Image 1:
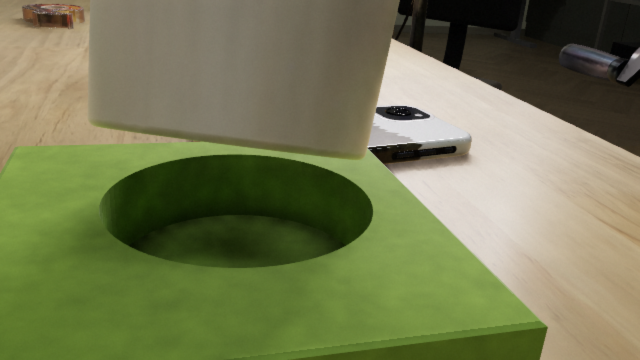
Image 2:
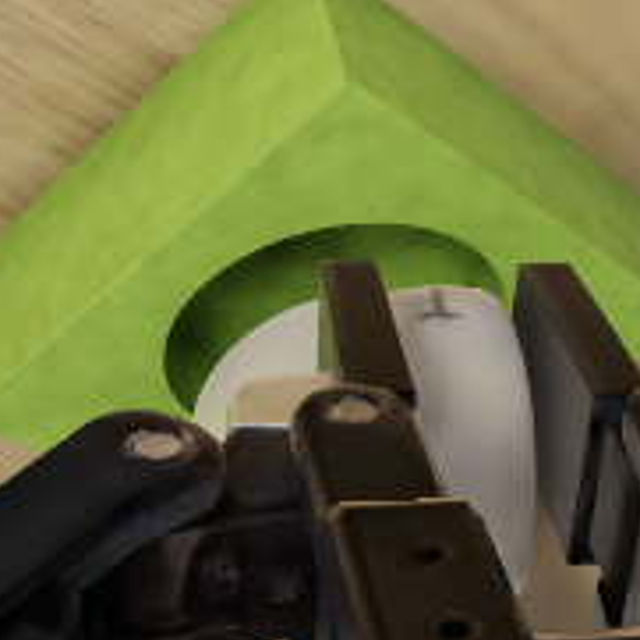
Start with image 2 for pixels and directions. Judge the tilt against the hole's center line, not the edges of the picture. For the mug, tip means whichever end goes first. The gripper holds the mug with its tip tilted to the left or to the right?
The tip is tilted to the right.
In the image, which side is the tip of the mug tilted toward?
Right
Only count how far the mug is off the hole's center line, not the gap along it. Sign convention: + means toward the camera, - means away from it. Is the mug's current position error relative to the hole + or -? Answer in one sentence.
The error is -.
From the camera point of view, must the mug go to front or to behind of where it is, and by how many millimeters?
To front, 6.4 mm
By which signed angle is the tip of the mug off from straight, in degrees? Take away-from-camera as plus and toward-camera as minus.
+19°
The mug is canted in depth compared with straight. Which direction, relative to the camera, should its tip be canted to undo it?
Toward the camera
